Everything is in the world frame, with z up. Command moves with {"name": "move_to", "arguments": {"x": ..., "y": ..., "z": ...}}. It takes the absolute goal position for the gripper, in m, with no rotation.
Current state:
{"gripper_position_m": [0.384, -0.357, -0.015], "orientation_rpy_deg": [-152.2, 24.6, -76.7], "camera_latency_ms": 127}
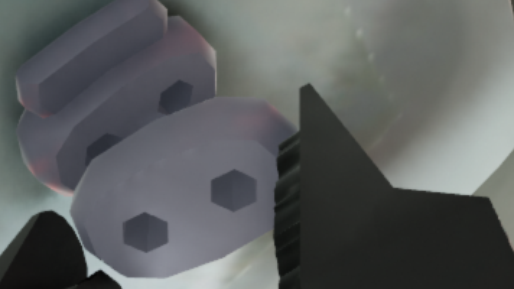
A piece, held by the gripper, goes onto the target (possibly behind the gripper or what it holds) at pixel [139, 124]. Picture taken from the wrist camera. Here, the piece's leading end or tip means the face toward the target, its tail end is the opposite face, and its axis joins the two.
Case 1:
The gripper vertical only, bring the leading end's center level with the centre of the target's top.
{"name": "move_to", "arguments": {"x": 0.384, "y": -0.357, "z": -0.023}}

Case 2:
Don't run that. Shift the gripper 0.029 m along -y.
{"name": "move_to", "arguments": {"x": 0.384, "y": -0.386, "z": -0.015}}
